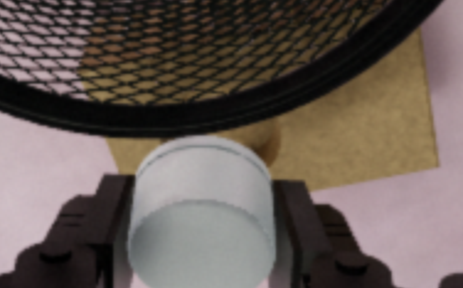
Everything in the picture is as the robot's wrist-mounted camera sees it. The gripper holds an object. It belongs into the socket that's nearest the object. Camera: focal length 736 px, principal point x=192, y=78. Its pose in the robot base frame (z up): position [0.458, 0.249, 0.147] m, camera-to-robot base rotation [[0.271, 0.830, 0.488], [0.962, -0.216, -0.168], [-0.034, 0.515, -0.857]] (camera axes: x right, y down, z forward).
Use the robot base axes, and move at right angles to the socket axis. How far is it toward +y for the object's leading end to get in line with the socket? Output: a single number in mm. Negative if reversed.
+2.1
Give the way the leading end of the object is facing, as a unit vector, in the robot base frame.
[-0.04, 0.01, -1.00]
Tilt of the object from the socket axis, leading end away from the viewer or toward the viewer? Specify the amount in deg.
Toward, 2 degrees
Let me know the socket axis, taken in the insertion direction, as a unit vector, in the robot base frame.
[0.00, 0.00, -1.00]
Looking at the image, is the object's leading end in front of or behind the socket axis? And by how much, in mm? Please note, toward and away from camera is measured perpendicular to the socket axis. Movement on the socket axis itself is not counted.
In front, 5.9 mm
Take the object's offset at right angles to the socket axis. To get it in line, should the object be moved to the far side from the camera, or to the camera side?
To the far side from the camera, 5.9 mm.
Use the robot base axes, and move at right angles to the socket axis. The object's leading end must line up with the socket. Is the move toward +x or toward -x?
+x
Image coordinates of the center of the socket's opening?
x=220, y=139
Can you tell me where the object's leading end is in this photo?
x=203, y=189
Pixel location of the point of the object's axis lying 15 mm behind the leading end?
x=201, y=240
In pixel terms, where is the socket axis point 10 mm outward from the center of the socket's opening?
x=220, y=164
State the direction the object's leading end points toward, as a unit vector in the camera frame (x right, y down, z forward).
[0.03, -0.55, 0.84]
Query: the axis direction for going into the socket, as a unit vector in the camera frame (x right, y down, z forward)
[0.03, -0.51, 0.86]
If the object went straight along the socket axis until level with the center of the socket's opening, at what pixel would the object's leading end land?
x=205, y=119
